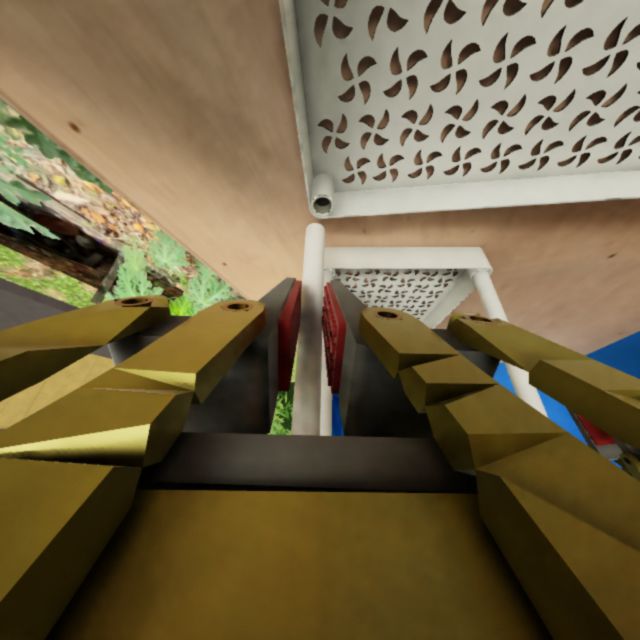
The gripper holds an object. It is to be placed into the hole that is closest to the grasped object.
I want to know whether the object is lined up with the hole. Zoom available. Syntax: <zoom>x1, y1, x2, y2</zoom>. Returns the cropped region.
<zoom>250, 140, 380, 270</zoom>
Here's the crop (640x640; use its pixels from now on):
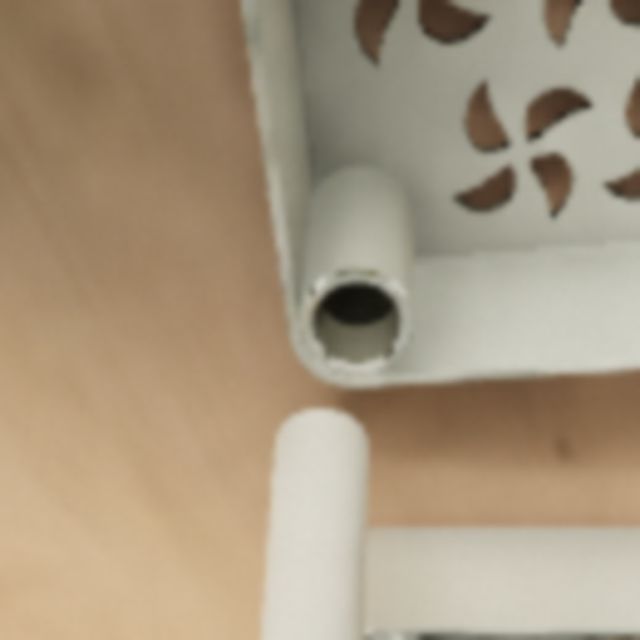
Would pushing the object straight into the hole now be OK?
Not yet. Tilt the object's back end 3° towards the camera, pivoting on its leading end. Shift the object 4.2 mm right. Then slide it straight in.
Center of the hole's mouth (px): [357, 326]
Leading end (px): [322, 445]
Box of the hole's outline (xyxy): [313, 284, 401, 365]
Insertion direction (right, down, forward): [0.02, -0.89, 0.46]
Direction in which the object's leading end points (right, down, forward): [0.03, -0.91, 0.41]
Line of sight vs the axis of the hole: 35°
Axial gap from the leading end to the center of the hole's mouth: 24.2 mm
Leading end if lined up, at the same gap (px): [354, 446]
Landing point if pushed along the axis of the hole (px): [327, 325]
